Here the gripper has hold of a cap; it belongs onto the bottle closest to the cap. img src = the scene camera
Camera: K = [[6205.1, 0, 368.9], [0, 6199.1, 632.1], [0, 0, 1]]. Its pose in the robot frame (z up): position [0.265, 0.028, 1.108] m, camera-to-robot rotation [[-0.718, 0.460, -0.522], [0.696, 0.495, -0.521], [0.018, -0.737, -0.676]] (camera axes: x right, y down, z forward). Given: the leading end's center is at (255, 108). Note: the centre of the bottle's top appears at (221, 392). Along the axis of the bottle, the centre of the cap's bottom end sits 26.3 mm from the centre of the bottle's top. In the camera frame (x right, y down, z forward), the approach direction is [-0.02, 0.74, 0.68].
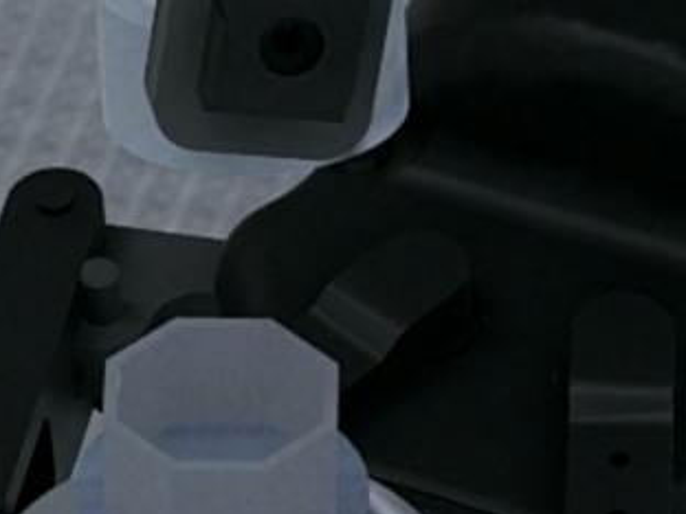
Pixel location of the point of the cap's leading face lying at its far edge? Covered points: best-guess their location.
(257, 45)
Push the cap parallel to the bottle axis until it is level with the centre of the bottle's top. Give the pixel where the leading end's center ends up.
(254, 306)
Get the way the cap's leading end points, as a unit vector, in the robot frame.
[0.11, 0.19, -0.97]
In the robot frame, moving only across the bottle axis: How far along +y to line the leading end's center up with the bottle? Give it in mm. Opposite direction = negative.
8
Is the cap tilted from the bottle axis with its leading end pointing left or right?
Right
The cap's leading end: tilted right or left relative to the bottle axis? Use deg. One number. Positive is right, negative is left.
3.1
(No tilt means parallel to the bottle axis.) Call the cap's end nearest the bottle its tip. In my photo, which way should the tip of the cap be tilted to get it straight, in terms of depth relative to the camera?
Away from the camera
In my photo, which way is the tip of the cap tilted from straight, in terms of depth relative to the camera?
Toward the camera
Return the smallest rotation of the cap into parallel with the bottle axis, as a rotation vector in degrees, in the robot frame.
[-11, 6, 0]
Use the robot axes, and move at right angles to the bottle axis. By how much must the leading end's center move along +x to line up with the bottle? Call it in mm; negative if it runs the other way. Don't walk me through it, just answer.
12
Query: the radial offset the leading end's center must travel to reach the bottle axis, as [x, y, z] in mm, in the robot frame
[12.1, 7.8, 0.0]
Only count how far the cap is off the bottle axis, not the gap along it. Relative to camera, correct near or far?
Near
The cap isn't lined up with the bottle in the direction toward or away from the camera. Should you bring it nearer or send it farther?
Nearer
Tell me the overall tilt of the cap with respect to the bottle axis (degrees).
12.9°
